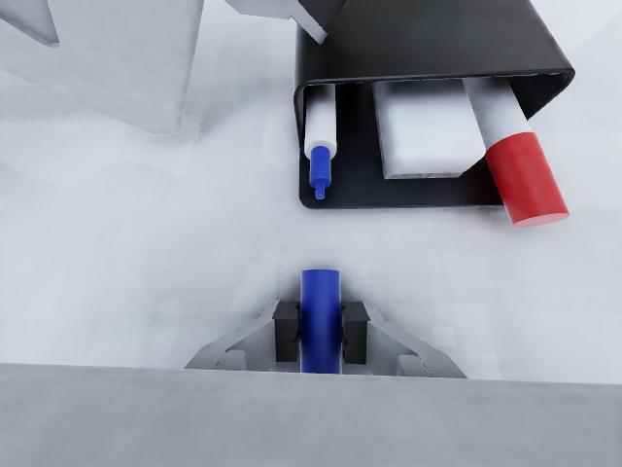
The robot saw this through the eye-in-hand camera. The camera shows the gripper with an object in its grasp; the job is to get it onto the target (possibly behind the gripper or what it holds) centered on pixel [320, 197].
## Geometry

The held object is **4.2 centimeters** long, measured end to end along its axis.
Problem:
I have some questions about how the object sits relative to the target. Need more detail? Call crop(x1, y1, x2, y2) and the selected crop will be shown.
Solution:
crop(230, 170, 410, 350)
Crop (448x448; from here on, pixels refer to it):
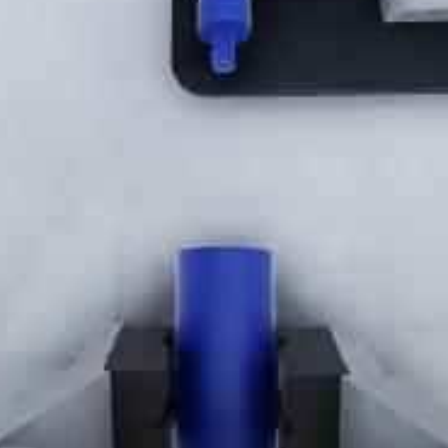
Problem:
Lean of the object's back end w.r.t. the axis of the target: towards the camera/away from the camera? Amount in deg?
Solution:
0°
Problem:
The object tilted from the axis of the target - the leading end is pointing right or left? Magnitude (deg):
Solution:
0°
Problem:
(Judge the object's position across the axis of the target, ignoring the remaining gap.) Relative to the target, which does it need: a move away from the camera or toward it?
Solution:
toward
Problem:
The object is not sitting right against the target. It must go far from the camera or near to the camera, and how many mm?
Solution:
Near to the camera, by 8.6 mm.
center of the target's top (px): (223, 68)
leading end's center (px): (224, 253)
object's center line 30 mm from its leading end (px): (225, 426)
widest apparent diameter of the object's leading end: 97 px
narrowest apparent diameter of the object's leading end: 11 px
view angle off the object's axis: 84°
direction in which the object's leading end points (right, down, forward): [0.01, -0.95, 0.31]
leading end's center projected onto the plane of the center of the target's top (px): (223, 88)
